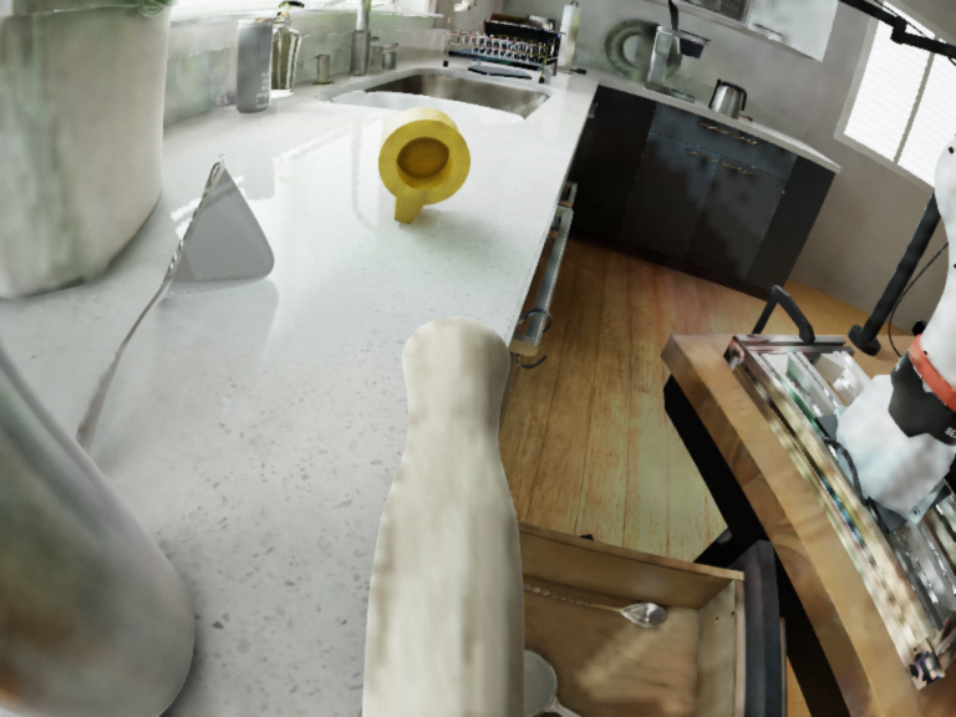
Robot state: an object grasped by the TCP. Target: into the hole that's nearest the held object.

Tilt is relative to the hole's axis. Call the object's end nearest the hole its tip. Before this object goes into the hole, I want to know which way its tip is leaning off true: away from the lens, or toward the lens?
Toward the lens

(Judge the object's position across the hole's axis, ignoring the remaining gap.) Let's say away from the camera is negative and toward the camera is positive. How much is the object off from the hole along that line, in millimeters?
+4.2 mm

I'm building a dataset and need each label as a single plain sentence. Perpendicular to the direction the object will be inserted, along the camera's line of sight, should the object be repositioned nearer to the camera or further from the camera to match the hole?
It should be repositioned further from the camera.

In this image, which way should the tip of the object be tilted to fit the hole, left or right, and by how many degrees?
Left, 10 degrees

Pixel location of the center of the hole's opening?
[424, 163]

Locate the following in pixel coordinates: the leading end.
[457, 350]

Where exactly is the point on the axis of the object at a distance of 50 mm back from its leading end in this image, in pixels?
[451, 472]

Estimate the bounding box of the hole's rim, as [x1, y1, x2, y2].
[395, 136, 453, 190]

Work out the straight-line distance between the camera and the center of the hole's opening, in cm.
36.6 cm

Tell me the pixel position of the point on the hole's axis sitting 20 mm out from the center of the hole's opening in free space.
[426, 172]

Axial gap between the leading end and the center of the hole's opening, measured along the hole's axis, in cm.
Hard to tell from this far: about 20.30 to 24.10 cm. A closer look would help.

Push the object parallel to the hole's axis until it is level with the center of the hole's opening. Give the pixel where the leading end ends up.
[420, 159]

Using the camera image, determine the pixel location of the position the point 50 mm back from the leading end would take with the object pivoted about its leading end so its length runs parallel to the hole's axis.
[479, 463]
